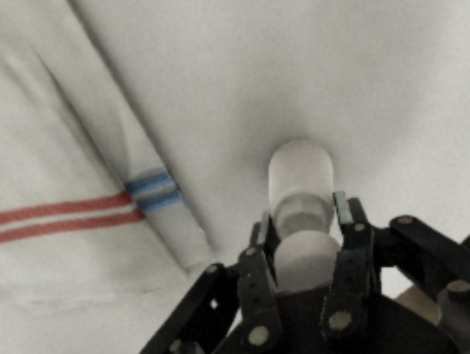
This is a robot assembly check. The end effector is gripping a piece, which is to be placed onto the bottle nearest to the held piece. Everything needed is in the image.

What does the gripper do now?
Swing the piece's tail end 3° away from the camera, pivoting on its leading end. Shift the piece 1.9 mm left. Then guide it straight on.
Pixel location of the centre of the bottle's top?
(303, 231)
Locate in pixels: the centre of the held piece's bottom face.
(308, 260)
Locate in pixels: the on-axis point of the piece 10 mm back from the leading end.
(309, 275)
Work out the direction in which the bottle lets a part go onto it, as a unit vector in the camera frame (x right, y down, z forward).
[-0.01, -0.60, 0.80]
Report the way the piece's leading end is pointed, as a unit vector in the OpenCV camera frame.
[0.00, -0.55, 0.83]
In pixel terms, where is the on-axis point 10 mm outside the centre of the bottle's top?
(303, 244)
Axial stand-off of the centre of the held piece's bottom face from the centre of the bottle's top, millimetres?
21.4 mm
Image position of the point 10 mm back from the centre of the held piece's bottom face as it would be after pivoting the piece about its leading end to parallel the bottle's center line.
(310, 276)
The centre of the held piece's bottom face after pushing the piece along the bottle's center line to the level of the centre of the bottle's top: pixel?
(306, 232)
